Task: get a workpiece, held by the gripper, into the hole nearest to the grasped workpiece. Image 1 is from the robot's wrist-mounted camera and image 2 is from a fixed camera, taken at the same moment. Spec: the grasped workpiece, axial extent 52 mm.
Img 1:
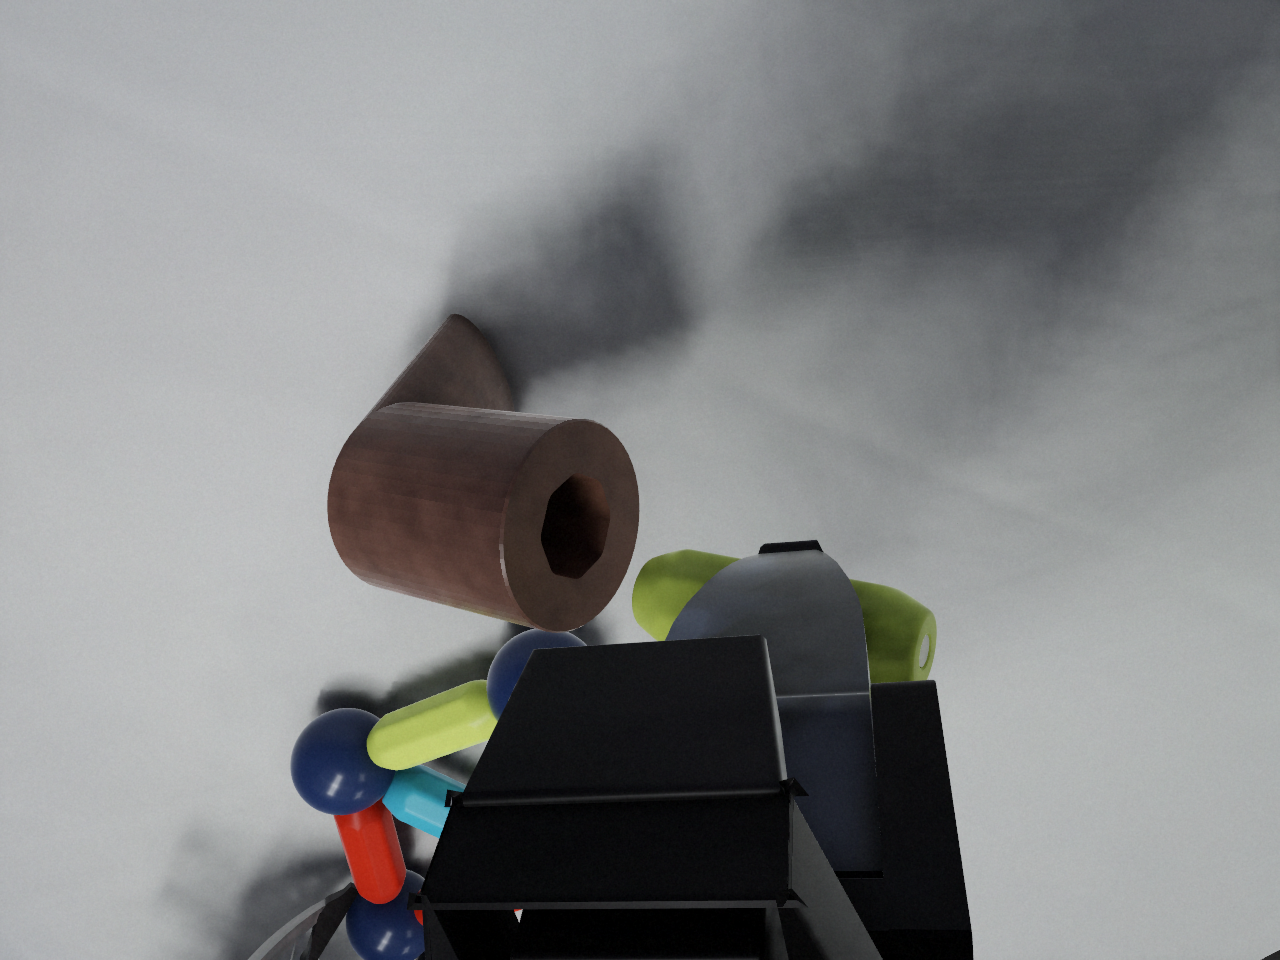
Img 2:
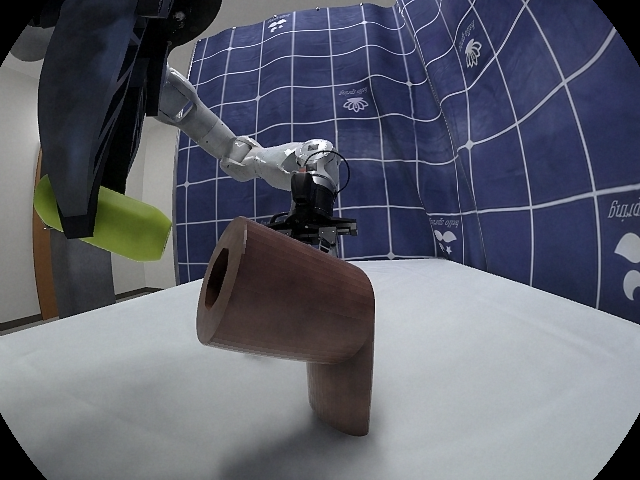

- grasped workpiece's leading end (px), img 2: [166, 241]
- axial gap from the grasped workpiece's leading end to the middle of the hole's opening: 18.6 mm
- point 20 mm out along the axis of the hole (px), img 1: [660, 541]
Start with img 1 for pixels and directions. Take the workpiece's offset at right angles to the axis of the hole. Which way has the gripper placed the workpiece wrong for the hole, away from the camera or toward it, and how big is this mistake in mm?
Away from the camera, 1.9 mm.
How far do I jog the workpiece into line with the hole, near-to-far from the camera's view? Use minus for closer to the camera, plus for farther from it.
-1.9 mm
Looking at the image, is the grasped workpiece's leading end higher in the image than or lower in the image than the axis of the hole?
lower
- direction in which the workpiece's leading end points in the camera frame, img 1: [-0.84, -0.12, 0.53]
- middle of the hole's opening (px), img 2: [215, 278]
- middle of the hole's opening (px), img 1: [577, 526]
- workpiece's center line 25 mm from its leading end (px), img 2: [101, 217]
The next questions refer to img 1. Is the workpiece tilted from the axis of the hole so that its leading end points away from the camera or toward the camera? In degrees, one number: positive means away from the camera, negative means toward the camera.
-4
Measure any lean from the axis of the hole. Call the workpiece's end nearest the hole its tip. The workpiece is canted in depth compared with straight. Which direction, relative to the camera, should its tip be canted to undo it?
Away from the camera
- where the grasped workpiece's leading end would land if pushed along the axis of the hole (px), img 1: [573, 575]
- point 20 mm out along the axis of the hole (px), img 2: [156, 256]
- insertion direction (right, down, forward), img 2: [0.77, 0.36, 0.53]
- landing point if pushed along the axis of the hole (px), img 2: [216, 260]
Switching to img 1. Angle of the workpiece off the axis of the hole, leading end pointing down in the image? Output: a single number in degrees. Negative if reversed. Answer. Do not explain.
0
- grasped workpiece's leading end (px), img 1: [649, 591]
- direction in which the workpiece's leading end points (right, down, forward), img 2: [0.81, 0.31, 0.50]
